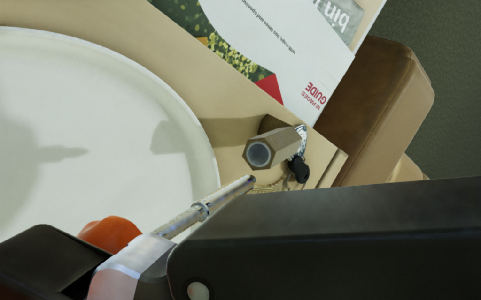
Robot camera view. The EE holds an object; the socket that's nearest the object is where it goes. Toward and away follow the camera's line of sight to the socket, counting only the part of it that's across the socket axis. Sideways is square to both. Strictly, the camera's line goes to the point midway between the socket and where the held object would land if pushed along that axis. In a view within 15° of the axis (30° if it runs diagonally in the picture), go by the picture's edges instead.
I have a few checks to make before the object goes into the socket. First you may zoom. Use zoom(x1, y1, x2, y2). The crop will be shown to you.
zoom(210, 120, 320, 230)
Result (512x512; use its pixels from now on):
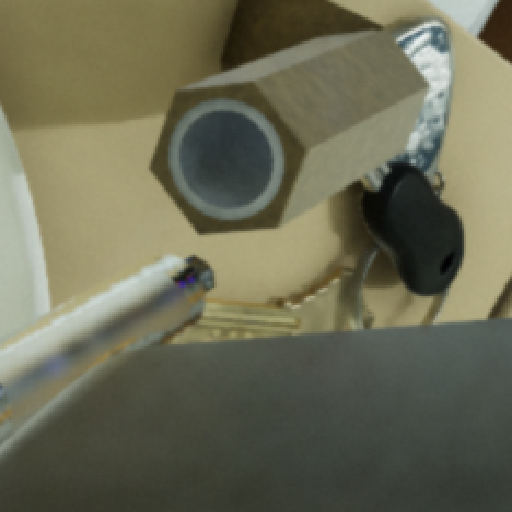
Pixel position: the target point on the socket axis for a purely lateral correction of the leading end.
x=141, y=200
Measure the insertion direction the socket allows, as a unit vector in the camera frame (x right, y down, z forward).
[0.40, -0.16, 0.90]
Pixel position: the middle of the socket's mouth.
x=225, y=159
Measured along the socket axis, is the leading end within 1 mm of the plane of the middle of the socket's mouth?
No
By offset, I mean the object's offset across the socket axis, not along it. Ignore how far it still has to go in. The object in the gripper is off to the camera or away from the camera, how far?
To the camera, 3.3 mm.
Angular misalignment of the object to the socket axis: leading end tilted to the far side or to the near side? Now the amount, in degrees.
Near side, 3°
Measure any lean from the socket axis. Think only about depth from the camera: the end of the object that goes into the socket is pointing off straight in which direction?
Toward the camera
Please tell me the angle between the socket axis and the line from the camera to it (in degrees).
23°
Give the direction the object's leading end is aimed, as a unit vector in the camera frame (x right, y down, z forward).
[0.43, -0.19, 0.88]
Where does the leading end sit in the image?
x=208, y=269
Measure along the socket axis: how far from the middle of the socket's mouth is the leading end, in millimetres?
27.4 mm
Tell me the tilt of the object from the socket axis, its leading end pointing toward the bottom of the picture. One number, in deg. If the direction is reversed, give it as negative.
0
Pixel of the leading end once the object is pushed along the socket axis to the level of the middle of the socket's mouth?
x=287, y=221
